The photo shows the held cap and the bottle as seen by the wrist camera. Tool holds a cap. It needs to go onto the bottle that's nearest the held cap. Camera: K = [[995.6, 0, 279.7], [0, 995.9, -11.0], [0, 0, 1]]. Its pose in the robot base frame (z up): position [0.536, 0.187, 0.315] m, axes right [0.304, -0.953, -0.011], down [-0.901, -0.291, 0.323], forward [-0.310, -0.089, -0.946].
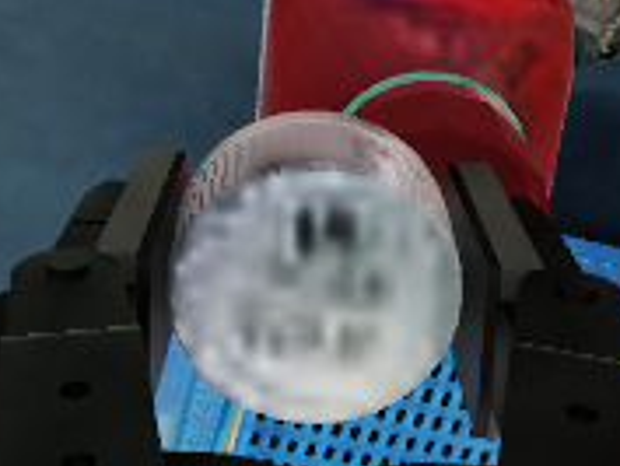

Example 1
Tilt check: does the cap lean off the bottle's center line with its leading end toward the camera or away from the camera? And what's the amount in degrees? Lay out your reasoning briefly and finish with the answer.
If it were straight, the cap would be seen about 33° from end-on
It's seen about 29° from end-on
Its back end leans 33 - 29 = 4° toward the camera, so its leading end points away from the camera
=> away, 4 degrees
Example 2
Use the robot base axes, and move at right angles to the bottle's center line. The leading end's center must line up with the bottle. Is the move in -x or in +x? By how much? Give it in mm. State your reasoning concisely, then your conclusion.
Move right ≈ 19.3 mm, along [0.45, -0.89, 0.00]
Move away from the camera ≈ 5.0 mm, along [-0.89, -0.45, 0.00]
x: 19.3 × 0.45 + 5.0 × -0.89 = 4.2 mm
=> +x, 4.2 mm
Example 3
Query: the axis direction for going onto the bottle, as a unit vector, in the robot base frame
[0.00, 0.00, -1.00]
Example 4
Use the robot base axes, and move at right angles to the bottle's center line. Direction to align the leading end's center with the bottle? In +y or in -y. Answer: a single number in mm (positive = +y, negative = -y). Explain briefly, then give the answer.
Move right ≈ 19.3 mm, along [0.45, -0.89, 0.00]
Move away from the camera ≈ 5.0 mm, along [-0.89, -0.45, 0.00]
y: 19.3 × -0.89 + 5.0 × -0.45 = -19.4 mm
=> -19.4
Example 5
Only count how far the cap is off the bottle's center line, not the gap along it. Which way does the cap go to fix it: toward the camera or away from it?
Away from the camera, 5.0 mm.
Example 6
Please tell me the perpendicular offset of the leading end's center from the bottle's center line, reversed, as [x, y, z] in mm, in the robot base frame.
[4.3, -19.5, 0.0]
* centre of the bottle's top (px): (441, 227)
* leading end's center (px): (312, 237)
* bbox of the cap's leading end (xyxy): [176, 111, 447, 355]
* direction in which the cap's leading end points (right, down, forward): [0.02, -0.26, 0.97]
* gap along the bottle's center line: 5.8 mm
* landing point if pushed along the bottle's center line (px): (311, 216)
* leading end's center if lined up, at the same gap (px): (446, 249)
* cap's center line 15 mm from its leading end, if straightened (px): (314, 300)
